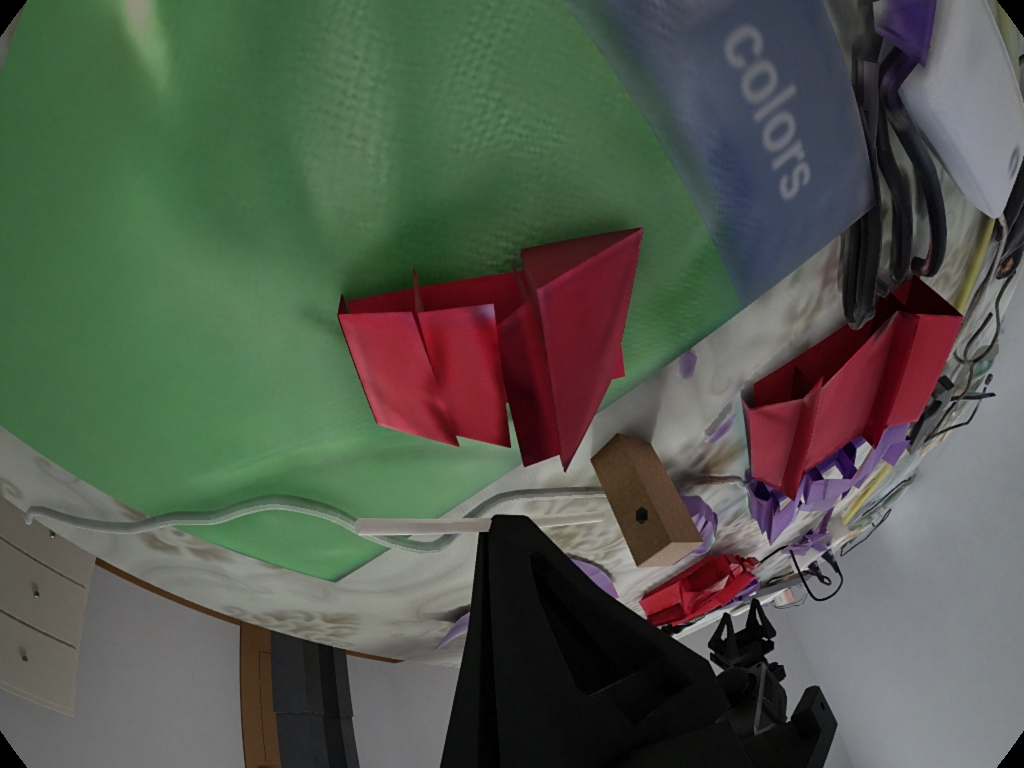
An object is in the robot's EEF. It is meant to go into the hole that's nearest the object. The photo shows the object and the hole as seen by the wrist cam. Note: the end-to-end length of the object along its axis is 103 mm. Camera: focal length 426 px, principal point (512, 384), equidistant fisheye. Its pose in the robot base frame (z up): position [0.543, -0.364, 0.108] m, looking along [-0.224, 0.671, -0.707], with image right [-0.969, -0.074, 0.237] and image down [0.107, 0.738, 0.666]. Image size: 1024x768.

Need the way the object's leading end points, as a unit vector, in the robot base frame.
[-0.82, 0.54, -0.19]

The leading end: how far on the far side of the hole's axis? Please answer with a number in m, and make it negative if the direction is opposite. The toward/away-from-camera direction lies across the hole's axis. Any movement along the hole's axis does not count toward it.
0.0095

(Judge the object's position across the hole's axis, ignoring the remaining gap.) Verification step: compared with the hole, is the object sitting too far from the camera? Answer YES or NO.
YES

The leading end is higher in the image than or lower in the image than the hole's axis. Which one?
Lower

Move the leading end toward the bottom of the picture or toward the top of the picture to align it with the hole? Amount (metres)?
0.0018 m up

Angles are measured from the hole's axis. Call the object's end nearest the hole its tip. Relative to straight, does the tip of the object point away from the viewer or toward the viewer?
away

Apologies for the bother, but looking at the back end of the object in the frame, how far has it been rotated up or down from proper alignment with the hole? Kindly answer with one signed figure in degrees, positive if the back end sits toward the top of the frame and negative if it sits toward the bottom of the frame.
-6.5°

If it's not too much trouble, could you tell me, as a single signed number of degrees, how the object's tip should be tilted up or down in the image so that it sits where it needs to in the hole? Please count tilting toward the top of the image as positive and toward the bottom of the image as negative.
-6.5°

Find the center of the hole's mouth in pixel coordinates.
(641, 515)

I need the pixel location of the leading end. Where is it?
(601, 515)

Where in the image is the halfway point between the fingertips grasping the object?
(503, 520)

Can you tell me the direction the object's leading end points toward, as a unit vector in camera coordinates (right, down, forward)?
[0.71, 0.19, 0.68]

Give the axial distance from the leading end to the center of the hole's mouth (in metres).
0.0143

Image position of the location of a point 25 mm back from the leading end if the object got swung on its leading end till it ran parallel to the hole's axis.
(556, 510)

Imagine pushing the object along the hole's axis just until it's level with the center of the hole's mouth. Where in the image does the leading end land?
(623, 518)
